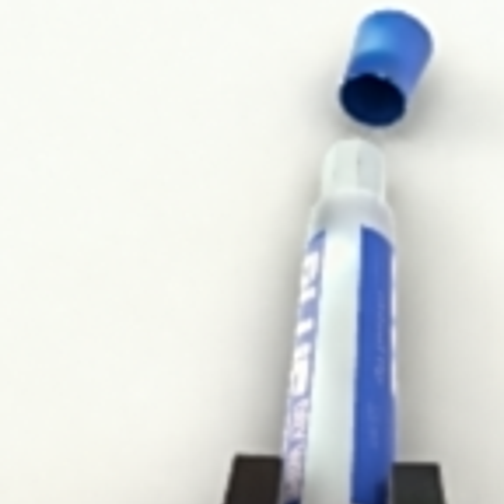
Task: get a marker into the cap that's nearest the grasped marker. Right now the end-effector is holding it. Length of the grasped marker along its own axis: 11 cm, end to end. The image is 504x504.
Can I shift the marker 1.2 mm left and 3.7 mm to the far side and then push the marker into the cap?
Not yet. That move goes the wrong way. Tilt the marker's back end 10 degrees left and 7 degrees to the far side, pivoting on its leading end. Move the marker 1.2 mm left and 3.7 mm to the near side. Then slide it straight in.
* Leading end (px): [354, 162]
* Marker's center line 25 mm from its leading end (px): [350, 238]
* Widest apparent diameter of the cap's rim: 64 px
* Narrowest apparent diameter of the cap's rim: 49 px
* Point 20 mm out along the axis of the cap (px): [350, 156]
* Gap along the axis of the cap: 17.1 mm
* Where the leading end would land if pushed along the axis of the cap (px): [373, 114]
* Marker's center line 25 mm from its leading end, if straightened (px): [324, 242]
